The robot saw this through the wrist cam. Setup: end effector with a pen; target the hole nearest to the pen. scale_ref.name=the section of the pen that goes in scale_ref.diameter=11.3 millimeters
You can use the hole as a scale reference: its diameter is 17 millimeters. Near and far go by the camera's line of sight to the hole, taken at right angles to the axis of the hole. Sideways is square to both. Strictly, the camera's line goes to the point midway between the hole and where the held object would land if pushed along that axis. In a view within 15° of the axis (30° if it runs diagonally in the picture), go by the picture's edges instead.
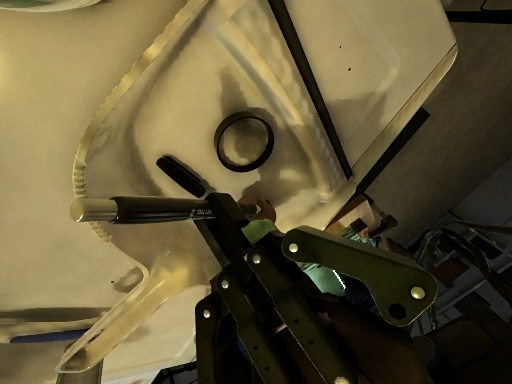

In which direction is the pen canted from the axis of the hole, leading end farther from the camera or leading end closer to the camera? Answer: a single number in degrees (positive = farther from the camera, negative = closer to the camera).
6
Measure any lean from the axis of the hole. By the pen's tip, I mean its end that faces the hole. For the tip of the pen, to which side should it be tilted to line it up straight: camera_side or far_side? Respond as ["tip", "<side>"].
["tip", "camera_side"]
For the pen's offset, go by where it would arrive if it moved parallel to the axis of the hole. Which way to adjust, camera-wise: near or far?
Far.
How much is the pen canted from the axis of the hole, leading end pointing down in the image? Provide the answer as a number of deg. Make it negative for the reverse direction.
-11
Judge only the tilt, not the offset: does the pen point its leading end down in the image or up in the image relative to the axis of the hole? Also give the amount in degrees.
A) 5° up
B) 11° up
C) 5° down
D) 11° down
B
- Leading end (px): (259, 209)
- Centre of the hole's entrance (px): (248, 209)
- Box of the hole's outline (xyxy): [240, 200, 256, 218]
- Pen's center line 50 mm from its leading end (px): (233, 209)
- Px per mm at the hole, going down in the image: 1.1
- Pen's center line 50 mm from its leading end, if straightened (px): (233, 193)
